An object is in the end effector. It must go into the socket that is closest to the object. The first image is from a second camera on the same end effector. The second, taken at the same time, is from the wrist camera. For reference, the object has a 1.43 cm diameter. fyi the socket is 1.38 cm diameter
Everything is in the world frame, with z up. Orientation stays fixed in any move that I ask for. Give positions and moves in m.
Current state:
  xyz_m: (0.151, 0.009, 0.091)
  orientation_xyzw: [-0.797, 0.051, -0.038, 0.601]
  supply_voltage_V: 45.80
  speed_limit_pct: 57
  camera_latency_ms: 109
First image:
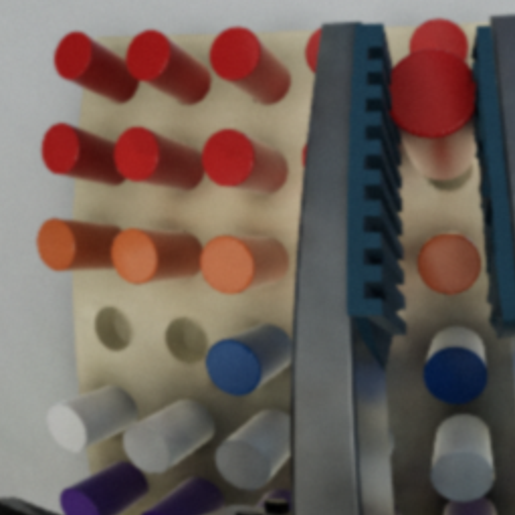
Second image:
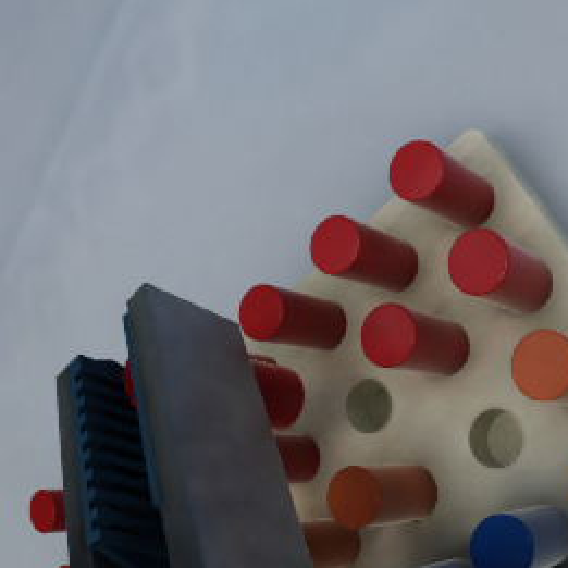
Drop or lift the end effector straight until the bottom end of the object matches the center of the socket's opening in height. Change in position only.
(0.000, 0.000, -0.038)
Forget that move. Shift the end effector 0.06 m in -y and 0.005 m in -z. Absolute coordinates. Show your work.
Now at (0.151, 0.009, 0.091)
Move by (0.000, -0.060, -0.005)
x: 0.151 + 0.000 = 0.151
y: 0.009 - 0.060 = -0.051
z: 0.091 - 0.005 = 0.086
=> (0.151, -0.051, 0.086)
